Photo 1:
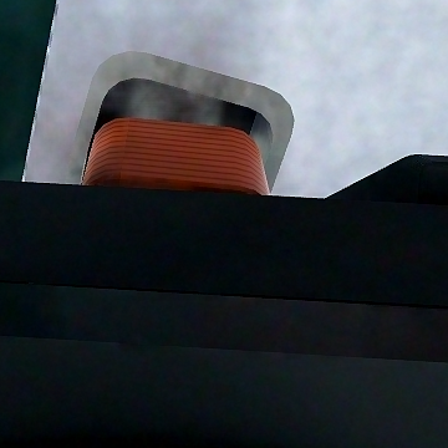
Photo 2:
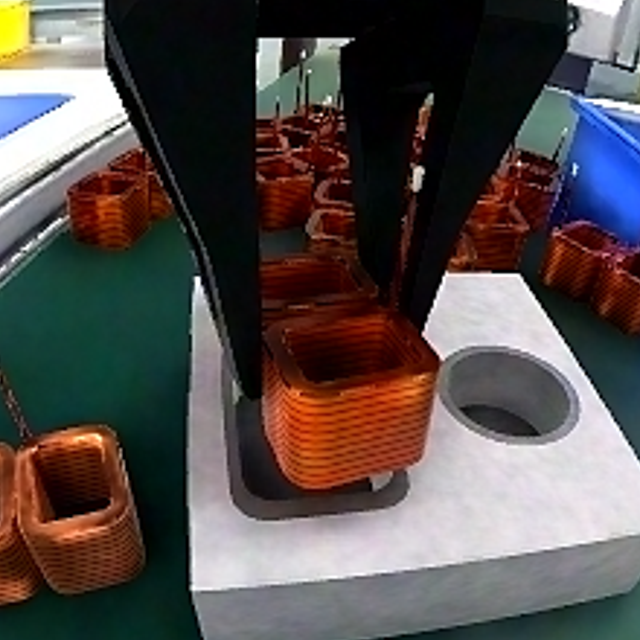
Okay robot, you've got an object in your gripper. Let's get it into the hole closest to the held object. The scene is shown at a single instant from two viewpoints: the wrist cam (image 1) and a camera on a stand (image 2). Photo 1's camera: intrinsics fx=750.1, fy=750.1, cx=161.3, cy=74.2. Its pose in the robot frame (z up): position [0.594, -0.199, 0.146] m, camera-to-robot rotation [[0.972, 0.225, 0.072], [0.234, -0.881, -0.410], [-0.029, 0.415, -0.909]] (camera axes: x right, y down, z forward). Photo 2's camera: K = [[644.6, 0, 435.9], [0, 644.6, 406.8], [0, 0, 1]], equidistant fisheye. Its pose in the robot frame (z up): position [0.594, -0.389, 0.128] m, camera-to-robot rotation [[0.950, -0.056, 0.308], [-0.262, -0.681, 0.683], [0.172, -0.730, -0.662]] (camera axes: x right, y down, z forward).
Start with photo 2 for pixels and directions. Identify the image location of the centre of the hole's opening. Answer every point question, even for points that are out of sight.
(304, 402)
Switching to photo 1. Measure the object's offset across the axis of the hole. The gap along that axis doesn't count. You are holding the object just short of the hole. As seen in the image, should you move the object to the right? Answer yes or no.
No
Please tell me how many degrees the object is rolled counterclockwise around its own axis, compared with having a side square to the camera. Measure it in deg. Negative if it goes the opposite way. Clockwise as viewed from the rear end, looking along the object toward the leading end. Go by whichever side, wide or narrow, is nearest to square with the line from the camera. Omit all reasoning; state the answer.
-1
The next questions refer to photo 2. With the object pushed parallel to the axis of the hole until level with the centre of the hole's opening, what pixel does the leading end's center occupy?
(319, 412)
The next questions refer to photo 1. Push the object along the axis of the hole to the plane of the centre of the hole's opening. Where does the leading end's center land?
(169, 236)
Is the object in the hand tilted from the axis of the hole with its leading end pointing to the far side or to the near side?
Far side
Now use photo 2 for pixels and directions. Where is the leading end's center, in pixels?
(320, 397)
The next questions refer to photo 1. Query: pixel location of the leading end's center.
(169, 250)
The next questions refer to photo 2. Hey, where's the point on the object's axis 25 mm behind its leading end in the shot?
(324, 297)
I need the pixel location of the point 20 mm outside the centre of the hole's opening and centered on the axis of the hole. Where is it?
(307, 331)
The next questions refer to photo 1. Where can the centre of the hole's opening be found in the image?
(158, 218)
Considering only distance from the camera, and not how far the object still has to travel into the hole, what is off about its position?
It is too far from the camera
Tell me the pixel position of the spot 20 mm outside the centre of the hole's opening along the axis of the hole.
(154, 289)
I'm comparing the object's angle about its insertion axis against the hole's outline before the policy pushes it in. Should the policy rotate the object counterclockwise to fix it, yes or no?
No.
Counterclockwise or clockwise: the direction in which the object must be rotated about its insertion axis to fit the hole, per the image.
clockwise
